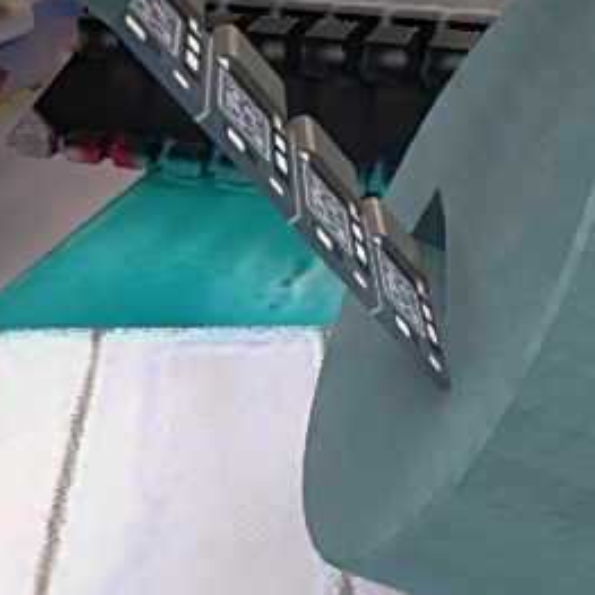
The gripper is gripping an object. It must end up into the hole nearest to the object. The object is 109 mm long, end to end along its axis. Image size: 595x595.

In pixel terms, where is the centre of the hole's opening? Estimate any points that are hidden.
x=431, y=262

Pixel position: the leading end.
x=432, y=325

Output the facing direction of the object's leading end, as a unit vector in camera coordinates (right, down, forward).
[0.62, 0.62, 0.48]

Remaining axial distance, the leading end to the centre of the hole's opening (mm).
1.1 mm

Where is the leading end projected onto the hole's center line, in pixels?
x=422, y=258

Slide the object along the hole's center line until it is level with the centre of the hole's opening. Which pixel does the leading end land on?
x=442, y=329

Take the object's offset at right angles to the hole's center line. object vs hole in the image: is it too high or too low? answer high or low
low

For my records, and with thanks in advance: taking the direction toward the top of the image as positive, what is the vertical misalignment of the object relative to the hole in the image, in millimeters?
-5.6 mm

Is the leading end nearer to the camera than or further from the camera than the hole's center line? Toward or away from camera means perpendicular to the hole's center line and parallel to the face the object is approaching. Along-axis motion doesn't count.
Nearer

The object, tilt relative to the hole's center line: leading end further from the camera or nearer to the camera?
Further

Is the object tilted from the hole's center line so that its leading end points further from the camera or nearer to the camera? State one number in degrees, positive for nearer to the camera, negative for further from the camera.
-18
